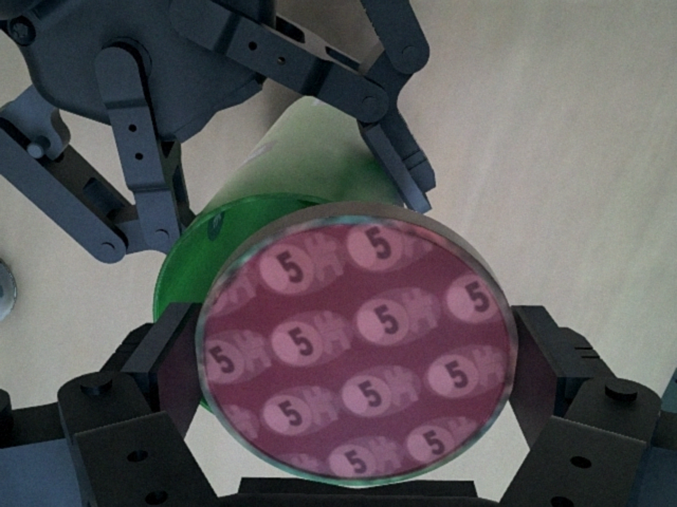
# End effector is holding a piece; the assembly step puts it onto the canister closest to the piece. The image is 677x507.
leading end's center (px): (355, 345)
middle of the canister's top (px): (287, 325)
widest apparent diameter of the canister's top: 275 px
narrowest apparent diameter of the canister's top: 242 px
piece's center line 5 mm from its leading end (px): (355, 357)
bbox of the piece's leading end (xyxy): [201, 200, 510, 462]
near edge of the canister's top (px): (301, 194)
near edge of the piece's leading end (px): (377, 201)
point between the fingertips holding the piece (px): (355, 341)
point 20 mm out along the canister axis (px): (277, 368)
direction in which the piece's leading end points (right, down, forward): [0.03, -0.43, 0.90]
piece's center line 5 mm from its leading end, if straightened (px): (355, 355)
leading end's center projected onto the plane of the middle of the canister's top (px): (355, 326)
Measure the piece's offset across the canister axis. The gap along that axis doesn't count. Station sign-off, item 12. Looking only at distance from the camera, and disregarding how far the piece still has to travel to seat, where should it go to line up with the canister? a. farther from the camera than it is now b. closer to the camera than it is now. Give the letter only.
a
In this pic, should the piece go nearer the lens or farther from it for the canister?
Farther
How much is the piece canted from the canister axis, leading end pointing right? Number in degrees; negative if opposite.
-1
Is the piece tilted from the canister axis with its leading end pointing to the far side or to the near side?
near side
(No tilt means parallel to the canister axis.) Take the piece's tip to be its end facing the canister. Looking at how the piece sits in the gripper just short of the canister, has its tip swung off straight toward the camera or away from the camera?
Its tip has swung 4° toward the camera.
